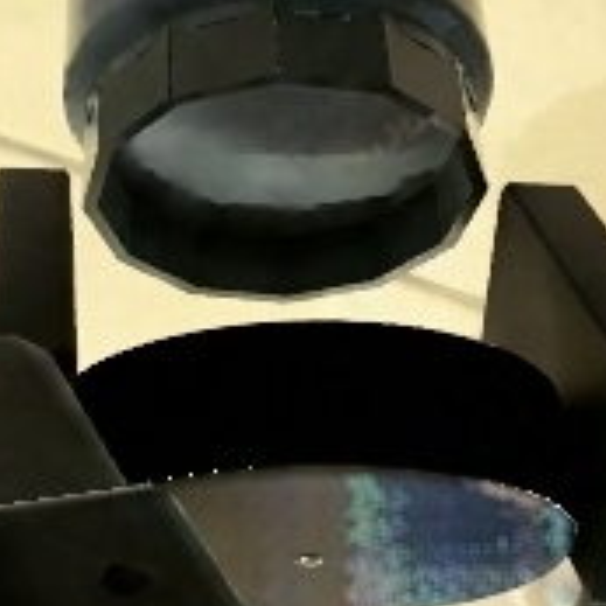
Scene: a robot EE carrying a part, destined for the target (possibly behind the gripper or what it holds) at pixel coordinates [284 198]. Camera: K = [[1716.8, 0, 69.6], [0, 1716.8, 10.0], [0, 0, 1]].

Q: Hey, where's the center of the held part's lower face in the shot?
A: (300, 416)
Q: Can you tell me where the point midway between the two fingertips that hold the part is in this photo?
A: (274, 267)
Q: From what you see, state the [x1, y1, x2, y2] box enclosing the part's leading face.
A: [49, 317, 559, 493]
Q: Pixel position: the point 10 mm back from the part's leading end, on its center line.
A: (307, 530)
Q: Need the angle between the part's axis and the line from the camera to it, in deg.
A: 70
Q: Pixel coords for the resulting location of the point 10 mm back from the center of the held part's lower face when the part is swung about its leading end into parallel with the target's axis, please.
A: (308, 525)
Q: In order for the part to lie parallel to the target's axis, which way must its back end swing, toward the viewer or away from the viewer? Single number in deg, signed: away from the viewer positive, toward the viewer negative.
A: -8
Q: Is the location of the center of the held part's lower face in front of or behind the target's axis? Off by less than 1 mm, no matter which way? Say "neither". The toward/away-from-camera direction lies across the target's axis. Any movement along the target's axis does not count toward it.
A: behind
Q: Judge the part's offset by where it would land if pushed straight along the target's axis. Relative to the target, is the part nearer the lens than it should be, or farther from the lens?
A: Farther
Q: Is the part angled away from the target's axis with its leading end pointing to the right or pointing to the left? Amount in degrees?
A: 1° right
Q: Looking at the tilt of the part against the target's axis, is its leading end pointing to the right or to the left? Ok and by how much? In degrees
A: 1° right
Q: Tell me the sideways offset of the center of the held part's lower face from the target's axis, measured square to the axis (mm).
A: 1.9
